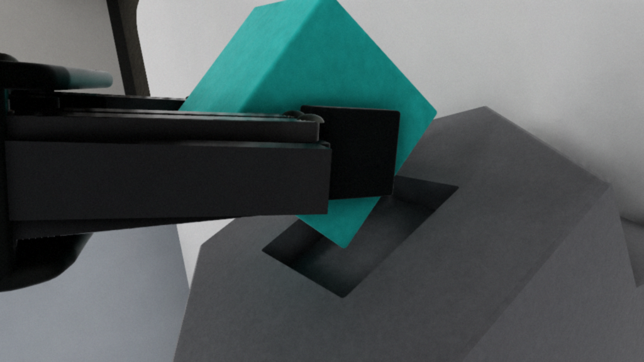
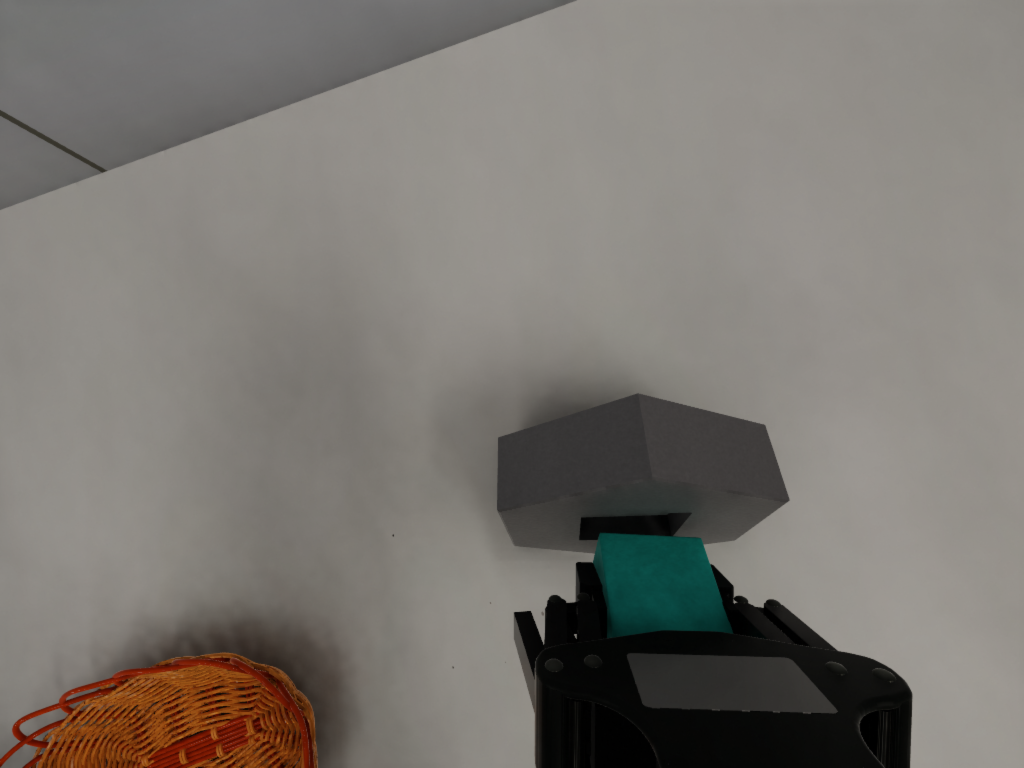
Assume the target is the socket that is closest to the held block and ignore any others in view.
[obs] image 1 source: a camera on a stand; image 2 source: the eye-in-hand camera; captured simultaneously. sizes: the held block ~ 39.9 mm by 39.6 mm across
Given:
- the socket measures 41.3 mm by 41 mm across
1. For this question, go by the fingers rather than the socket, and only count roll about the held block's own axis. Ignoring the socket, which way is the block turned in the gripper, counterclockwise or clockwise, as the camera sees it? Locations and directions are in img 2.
It's turned clockwise in the gripper.
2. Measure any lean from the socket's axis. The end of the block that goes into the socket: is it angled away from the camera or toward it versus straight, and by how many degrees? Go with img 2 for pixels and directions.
Away from the camera, 22°
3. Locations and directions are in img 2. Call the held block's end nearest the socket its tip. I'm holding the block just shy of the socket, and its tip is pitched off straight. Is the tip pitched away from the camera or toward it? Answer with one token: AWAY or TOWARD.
AWAY
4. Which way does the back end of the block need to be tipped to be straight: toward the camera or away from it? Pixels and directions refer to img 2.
The back end needs to be tipped away from the camera.
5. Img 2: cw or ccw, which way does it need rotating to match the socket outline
ccw
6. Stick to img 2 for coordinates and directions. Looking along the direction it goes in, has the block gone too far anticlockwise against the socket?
No
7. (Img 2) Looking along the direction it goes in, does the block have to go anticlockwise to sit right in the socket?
Yes
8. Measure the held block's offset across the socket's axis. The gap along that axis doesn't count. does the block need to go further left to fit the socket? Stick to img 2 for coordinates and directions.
yes
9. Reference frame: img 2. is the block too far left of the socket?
no
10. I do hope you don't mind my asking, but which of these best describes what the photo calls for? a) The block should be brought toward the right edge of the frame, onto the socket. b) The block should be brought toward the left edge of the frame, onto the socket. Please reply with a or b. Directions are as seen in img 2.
b
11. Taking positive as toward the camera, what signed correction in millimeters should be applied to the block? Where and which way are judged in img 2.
+9.3 mm
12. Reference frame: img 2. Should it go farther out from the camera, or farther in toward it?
Farther in toward the camera, 9.3 mm.
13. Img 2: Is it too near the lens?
No
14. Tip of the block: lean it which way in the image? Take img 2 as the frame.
Right
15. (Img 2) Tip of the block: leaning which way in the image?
Left
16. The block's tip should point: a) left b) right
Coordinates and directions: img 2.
b
